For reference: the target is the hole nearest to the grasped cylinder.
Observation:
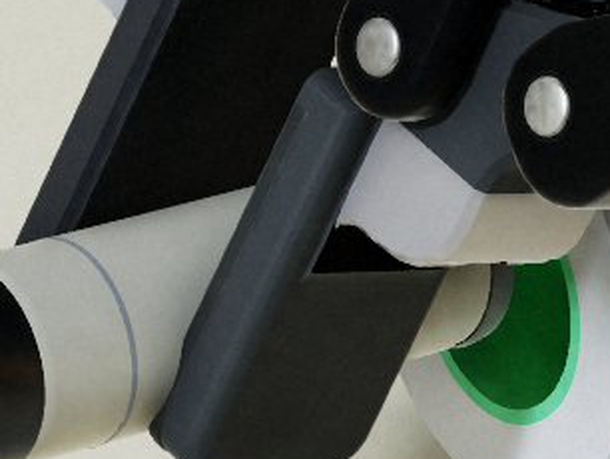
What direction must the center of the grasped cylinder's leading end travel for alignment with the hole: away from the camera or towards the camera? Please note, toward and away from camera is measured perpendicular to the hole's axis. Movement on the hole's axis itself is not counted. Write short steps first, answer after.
Leading end at (450, 241), hole at (496, 290)
Gap along the axis ≈ 4.3 mm
Pushed straight in, it lands at (490, 231)
Its miss has a component of 8.5 px towards the camera
Scale that way ≈ 6.33 px/mm
Offset = 8.5 / 6.33 = 1.3 mm
So: away
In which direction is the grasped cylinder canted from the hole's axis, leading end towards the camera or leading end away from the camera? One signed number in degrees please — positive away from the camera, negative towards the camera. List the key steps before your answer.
If it were straight, the grasped cylinder would be seen about 56° from end-on
It's seen about 53° from end-on
Its tail end leans 56 - 53 = 3° towards the camera, so its leading end points away from the camera
So: 3
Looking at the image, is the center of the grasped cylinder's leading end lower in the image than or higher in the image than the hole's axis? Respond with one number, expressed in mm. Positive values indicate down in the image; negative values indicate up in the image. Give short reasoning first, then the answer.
Leading end at (450, 241), hole at (496, 290)
Gap along the axis ≈ 4.3 mm
Pushed straight in, it lands at (490, 231)
Its miss has a component of 58.6 px up in the image
Scale that way ≈ 11.34 px/mm
Offset = 58.6 / 11.34 = 5.2 mm
So: -5.2
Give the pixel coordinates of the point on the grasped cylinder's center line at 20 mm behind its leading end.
(272, 289)
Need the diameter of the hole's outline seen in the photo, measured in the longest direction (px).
244 px
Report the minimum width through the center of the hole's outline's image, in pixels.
136 px
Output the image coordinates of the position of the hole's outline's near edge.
(563, 273)
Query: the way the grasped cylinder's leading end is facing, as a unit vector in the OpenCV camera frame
[0.72, -0.20, 0.66]
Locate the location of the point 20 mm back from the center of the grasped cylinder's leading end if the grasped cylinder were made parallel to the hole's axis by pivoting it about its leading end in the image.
(263, 290)
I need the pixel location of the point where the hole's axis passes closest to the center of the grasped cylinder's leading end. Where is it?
(457, 301)
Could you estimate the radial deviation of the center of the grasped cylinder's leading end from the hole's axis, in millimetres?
5.3 mm
